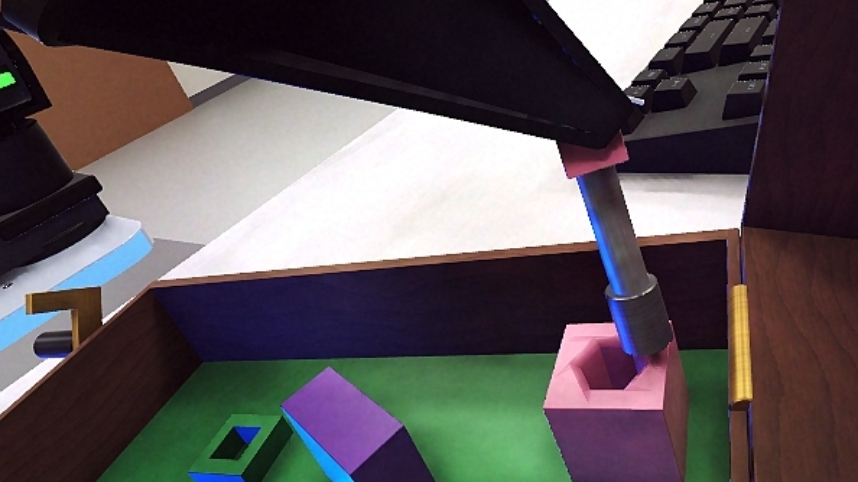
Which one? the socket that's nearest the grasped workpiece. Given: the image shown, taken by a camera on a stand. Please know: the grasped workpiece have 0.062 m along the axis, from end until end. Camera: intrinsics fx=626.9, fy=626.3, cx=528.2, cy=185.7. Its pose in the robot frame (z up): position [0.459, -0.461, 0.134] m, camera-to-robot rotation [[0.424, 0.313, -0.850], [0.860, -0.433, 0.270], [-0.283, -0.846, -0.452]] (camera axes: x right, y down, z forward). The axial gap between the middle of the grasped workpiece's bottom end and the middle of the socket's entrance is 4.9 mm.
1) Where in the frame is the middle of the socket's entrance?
(609, 362)
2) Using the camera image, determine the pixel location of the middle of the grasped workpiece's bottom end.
(647, 341)
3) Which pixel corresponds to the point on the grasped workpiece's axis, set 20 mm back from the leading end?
(622, 259)
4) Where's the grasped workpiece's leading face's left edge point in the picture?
(622, 348)
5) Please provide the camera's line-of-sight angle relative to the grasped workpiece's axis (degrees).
59
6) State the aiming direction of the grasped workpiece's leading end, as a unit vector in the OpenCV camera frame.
[0.31, 0.92, 0.25]
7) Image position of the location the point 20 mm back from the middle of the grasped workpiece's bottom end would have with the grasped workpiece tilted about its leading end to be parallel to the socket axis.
(628, 269)
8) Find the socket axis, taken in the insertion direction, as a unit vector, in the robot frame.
[0.00, 0.00, -1.00]
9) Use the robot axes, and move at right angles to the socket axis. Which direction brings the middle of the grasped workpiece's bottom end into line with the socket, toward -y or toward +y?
-y
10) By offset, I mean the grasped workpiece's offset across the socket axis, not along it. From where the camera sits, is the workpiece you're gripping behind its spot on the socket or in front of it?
In front
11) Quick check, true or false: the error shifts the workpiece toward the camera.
True
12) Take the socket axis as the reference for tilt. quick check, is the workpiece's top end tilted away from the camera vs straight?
yes
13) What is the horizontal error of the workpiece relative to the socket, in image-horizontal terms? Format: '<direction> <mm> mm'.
right 9.5 mm
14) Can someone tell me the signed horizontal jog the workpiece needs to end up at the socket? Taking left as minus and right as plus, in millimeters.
-9.5 mm
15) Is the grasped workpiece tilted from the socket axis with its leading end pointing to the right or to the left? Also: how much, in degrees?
1° right
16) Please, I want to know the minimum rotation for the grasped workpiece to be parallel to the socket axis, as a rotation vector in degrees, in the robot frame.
[3, 12, 0]
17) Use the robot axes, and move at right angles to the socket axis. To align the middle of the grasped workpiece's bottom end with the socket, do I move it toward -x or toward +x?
-x
